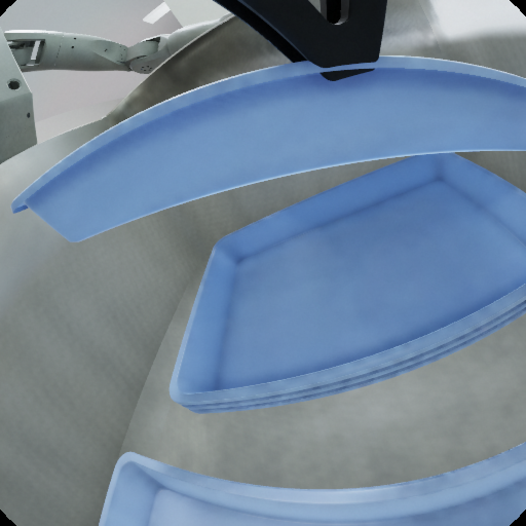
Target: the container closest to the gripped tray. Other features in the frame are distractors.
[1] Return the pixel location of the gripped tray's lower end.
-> (319, 151)
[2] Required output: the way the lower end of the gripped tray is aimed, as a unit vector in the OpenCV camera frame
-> [0.25, 0.86, 0.44]
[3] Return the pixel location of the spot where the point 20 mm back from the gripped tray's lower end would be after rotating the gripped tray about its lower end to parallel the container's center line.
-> (306, 123)
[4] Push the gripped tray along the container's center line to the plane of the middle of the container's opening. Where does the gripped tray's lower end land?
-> (351, 230)
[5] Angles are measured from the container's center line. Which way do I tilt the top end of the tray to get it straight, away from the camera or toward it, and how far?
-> Toward the camera, 10.2 degrees
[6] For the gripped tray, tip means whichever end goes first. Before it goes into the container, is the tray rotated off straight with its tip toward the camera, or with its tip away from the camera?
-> It's rotated with its tip toward the camera.
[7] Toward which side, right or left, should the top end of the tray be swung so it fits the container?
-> left
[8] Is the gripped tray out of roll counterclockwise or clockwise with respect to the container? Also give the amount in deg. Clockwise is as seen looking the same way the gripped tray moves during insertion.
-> 3.7° counterclockwise
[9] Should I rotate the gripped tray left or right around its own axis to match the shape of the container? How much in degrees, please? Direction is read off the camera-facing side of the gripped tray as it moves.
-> 3.7° left
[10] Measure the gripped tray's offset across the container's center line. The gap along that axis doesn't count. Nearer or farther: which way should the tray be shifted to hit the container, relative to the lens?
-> Nearer
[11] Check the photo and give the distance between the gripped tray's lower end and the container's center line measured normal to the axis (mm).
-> 9
